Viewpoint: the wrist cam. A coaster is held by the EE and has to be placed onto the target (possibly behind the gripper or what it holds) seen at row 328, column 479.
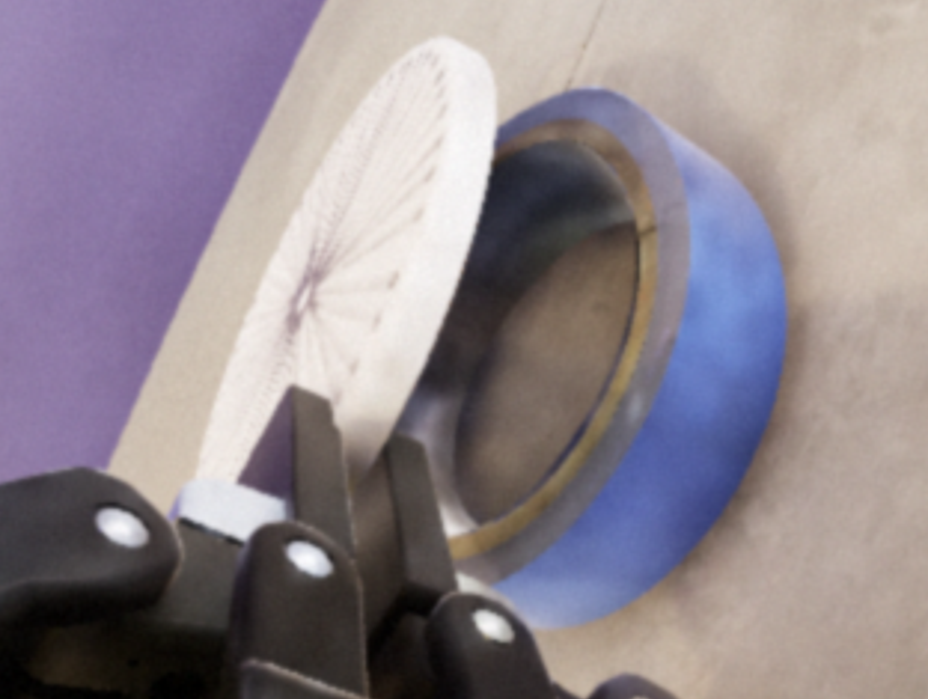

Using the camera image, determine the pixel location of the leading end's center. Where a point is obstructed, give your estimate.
(342, 316)
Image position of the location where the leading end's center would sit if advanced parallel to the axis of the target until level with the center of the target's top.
(425, 354)
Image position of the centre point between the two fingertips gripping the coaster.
(324, 469)
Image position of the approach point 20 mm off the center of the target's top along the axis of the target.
(387, 282)
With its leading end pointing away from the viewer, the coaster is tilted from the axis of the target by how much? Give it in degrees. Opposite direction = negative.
-10
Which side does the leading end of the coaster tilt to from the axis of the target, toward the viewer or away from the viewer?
Toward
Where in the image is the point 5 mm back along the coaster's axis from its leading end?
(317, 305)
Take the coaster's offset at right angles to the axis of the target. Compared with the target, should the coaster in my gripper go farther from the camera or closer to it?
It should go closer to the camera.
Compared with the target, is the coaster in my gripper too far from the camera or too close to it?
It's too far from the camera.
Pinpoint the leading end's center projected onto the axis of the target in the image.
(394, 286)
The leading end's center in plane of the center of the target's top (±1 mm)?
No
